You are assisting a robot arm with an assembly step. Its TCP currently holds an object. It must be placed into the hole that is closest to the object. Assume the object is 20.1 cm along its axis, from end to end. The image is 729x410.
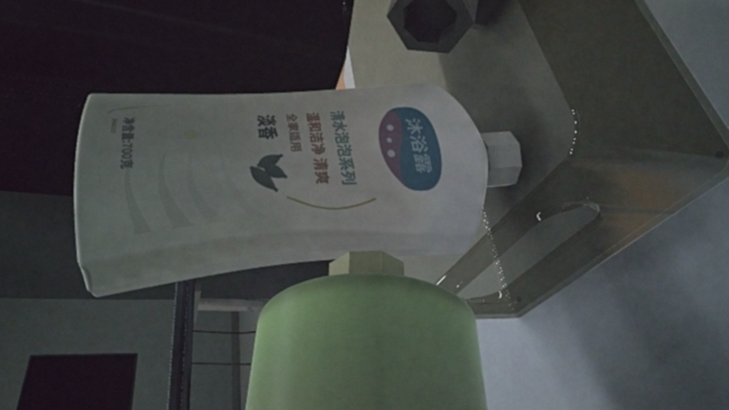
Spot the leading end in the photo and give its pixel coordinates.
(367, 270)
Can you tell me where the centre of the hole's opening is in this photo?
(429, 20)
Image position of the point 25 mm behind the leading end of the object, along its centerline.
(366, 330)
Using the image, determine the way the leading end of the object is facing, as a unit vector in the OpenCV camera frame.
[0.01, -0.79, 0.61]
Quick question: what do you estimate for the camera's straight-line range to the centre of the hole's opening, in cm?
31.4 cm
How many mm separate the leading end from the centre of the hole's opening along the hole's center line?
161 mm
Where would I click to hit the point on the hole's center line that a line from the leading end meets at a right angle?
(368, 260)
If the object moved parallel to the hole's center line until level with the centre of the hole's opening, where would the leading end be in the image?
(427, 31)
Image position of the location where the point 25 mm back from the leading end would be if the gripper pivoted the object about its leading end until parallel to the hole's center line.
(352, 328)
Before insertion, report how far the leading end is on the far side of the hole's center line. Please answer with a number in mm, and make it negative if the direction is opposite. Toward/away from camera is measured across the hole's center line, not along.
+8
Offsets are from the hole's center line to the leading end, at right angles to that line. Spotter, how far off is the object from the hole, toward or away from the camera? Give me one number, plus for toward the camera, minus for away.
-8 mm
